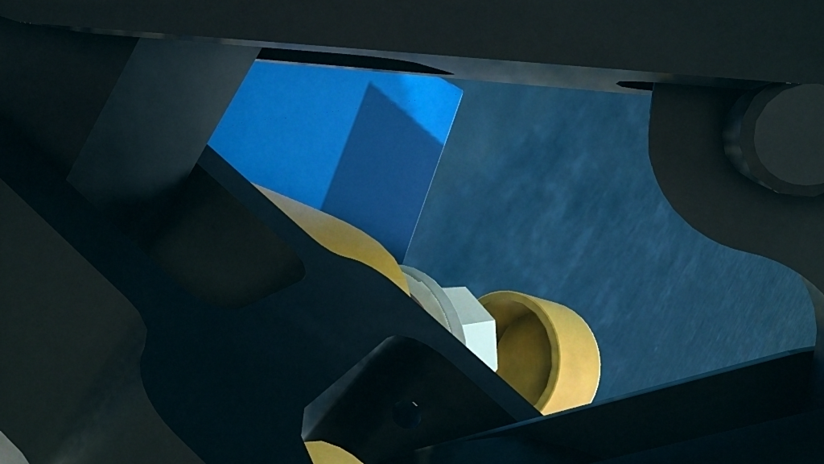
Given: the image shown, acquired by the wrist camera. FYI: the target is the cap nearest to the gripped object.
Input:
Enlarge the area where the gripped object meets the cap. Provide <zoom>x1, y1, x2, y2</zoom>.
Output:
<zoom>420, 230, 640, 450</zoom>
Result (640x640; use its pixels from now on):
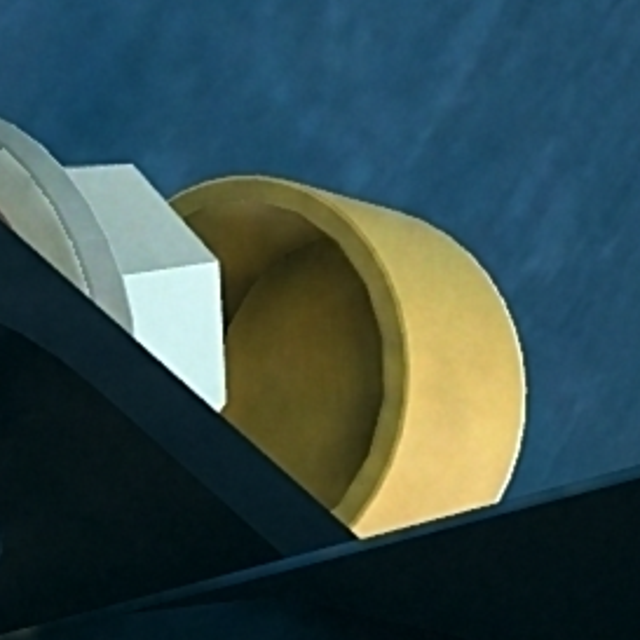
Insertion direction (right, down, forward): [0.65, 0.21, 0.73]
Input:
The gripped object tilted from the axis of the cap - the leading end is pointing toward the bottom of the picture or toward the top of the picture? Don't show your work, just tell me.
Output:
Up
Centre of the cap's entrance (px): (230, 375)
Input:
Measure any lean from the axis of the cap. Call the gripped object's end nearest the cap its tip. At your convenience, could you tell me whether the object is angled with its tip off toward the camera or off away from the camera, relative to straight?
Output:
Away
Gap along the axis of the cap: 13.1 mm
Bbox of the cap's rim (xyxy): [91, 200, 383, 556]
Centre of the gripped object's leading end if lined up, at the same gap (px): (122, 358)
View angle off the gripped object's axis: 37.1°
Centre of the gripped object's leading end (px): (85, 328)
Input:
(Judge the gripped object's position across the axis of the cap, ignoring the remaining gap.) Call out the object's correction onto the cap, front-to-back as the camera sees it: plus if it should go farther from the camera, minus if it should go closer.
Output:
-3.7 mm
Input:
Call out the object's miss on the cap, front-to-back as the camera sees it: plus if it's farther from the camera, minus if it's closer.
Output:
+3.7 mm
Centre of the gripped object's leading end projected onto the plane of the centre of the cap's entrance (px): (193, 347)
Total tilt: 12.3°
